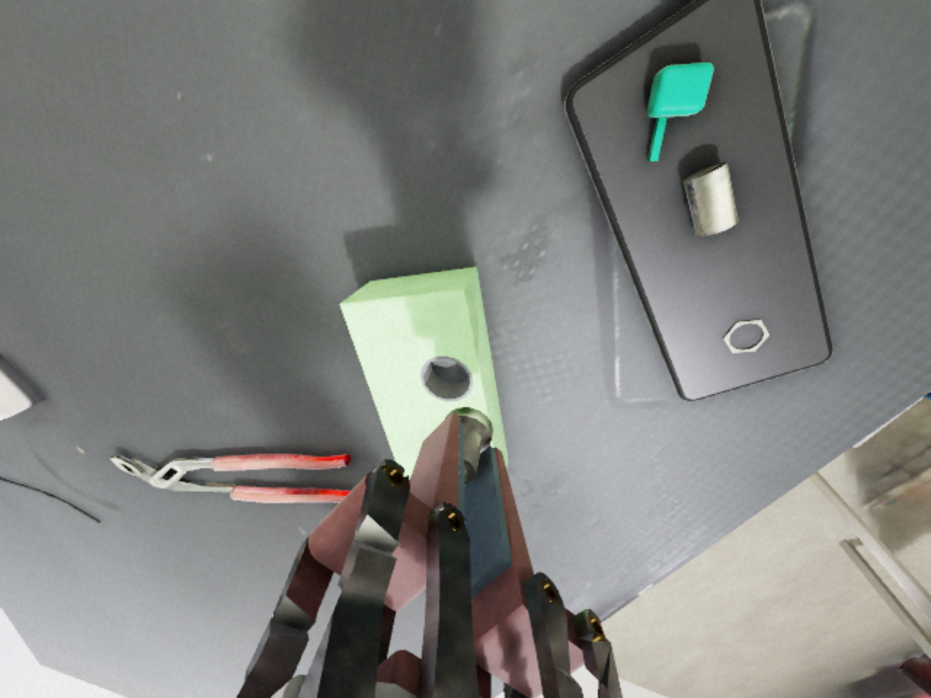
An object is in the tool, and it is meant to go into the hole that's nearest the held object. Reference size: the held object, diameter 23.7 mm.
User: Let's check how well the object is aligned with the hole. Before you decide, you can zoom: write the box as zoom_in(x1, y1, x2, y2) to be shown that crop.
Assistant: zoom_in(370, 310, 560, 500)
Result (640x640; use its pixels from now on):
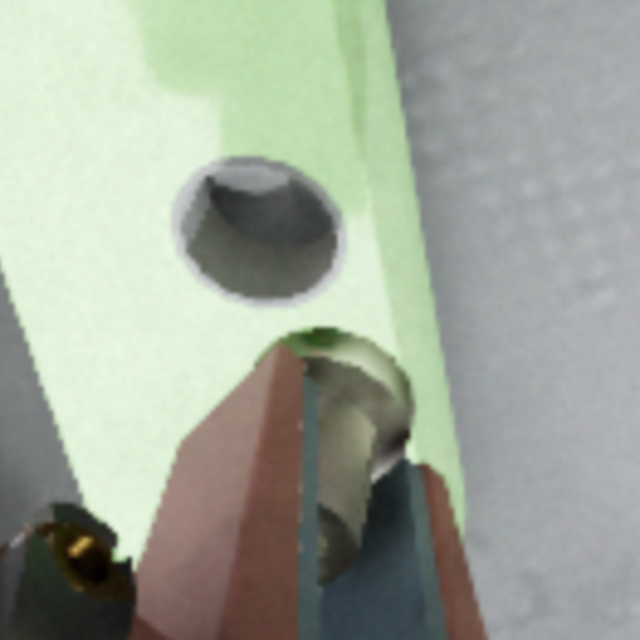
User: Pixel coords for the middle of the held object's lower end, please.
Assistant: (332, 395)
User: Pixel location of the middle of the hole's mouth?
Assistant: (258, 235)
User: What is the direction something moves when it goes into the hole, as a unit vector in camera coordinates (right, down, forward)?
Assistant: [0.17, -0.47, 0.87]
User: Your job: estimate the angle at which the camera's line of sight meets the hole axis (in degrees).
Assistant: 36
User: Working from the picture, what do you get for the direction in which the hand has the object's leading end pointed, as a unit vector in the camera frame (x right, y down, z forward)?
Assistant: [0.19, -0.46, 0.87]
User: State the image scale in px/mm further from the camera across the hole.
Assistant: 5.0
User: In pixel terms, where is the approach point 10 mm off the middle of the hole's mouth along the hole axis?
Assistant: (244, 269)
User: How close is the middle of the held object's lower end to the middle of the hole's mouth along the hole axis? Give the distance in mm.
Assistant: 28.7 mm
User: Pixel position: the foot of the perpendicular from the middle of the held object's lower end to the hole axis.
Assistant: (214, 344)
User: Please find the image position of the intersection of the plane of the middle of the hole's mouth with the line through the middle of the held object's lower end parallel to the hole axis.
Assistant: (360, 279)
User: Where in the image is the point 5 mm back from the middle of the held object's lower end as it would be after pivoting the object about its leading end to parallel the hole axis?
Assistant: (326, 418)
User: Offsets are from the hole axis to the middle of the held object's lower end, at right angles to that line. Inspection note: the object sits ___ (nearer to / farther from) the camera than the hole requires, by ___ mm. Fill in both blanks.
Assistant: Farther from, 2.1 mm
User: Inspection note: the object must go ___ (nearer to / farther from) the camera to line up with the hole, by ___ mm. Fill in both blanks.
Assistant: Nearer to, 2.1 mm
